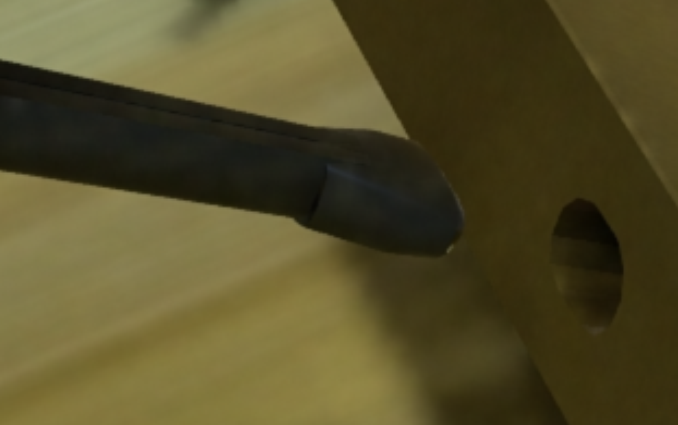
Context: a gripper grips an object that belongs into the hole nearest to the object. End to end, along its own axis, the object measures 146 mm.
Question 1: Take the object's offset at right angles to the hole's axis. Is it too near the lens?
Yes

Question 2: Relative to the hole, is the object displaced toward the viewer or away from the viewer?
Toward the viewer

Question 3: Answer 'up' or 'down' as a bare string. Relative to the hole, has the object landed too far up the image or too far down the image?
up

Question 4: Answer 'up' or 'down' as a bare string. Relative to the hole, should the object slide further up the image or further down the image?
down
